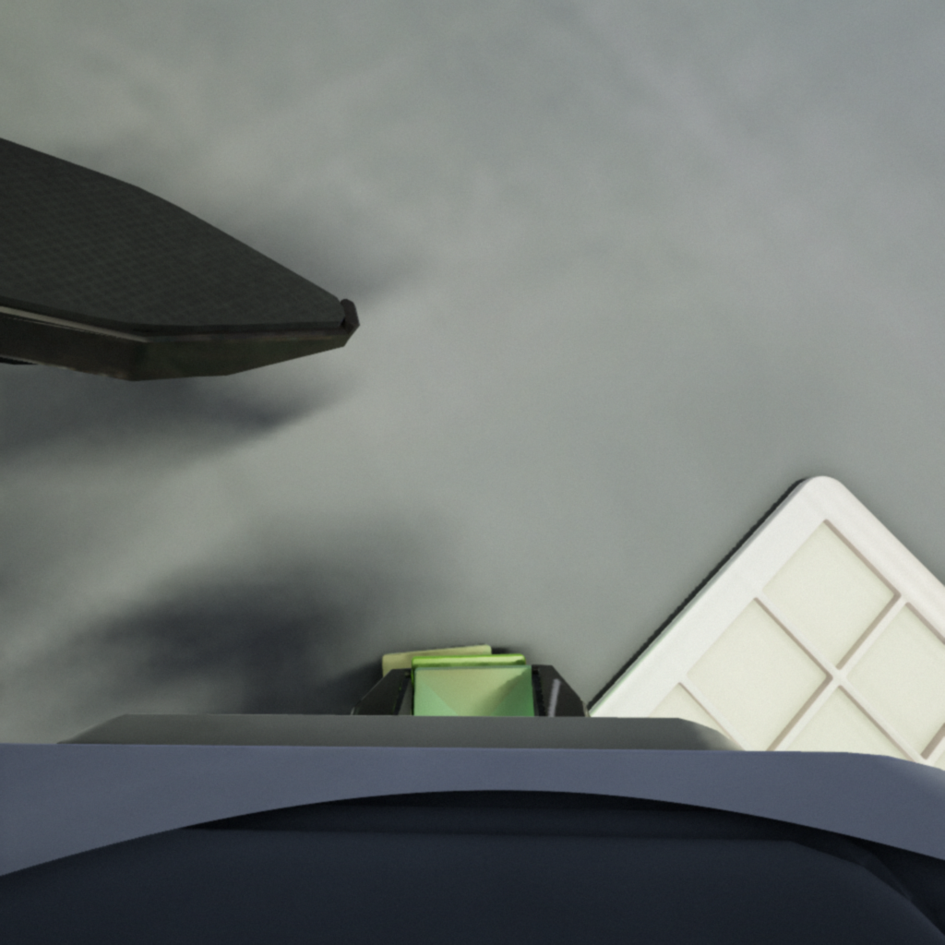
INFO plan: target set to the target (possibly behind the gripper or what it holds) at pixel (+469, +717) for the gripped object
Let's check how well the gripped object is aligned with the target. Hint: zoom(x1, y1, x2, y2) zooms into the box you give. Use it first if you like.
zoom(330, 560, 590, 820)
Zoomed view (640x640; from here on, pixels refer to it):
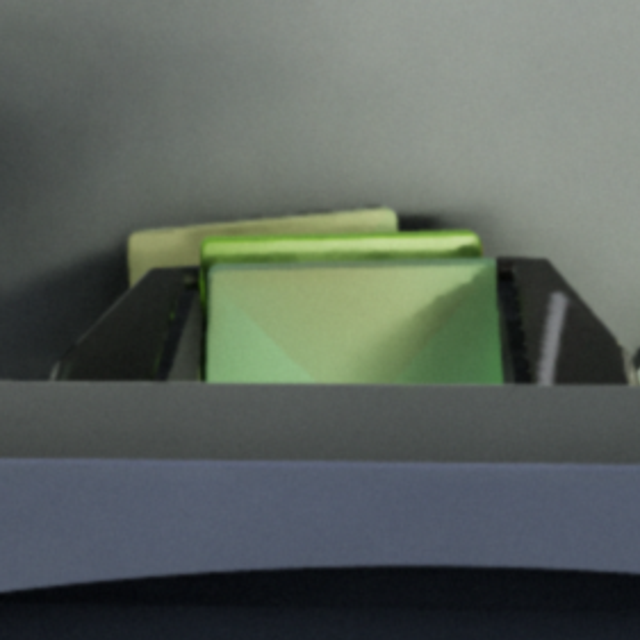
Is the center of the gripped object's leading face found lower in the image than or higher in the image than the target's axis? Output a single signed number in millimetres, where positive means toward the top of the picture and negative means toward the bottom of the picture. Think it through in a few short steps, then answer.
Leading end at (352, 410), target at (344, 385)
Gap along the axis ≈ 2.9 mm
Pushed straight on, it lands at (349, 402)
Its miss has a component of 16.7 px toward the bottom of the picture
Scale that way ≈ 11.43 px/mm
Offset = 16.7 / 11.43 = 1.5 mm
Answer: -1.5
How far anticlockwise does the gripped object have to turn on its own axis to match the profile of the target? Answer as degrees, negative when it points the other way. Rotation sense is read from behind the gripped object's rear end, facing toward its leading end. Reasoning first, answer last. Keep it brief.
Across its leading end, its midline runs from (205, 415) to (496, 404)
Matched to the target, that would run from (205, 417) to (496, 403)
So it's rolled about 1° clockwise
Answer: 1
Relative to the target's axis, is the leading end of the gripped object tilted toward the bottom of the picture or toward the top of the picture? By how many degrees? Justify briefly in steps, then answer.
Leading end at (352, 410)
10 mm back along its center line: (369, 450)
If it were straight, that would be at (364, 438)
The difference has a component of 12.6 px toward the bottom of the picture
At about 12.72 px/mm, that's 12.6 / 12.72 = 1.0 mm
Its rear end leans asin(1.0 / 10) = 6° that way, so its leading end points toward the top of the picture
Answer: 6 degrees up
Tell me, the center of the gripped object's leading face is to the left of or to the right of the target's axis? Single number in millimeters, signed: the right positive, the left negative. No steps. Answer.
0.5
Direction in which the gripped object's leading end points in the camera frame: [-0.14, 0.09, 0.99]
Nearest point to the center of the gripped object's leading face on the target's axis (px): (347, 393)
